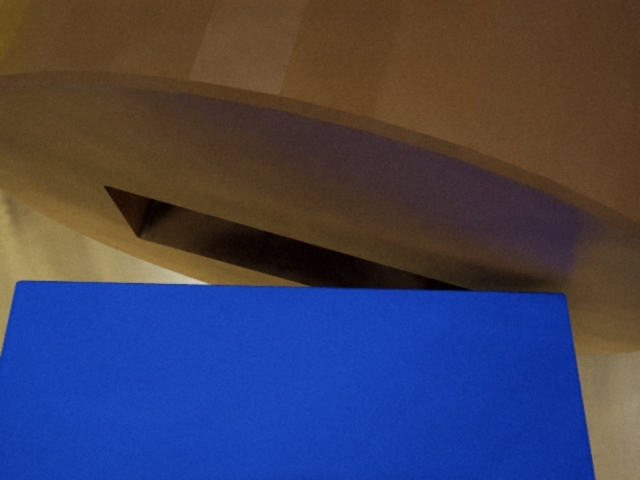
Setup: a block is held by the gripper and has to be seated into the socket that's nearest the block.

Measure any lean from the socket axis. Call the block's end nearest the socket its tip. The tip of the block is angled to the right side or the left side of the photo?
It is angled to the left side.

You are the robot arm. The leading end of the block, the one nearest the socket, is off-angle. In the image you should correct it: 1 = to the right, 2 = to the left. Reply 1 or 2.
1

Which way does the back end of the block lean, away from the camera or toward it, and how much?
Toward the camera, 8 degrees.

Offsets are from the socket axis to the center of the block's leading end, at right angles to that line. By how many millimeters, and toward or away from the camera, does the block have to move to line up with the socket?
14 mm away from the camera.

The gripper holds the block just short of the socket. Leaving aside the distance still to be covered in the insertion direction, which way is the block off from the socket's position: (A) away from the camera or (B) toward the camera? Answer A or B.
B
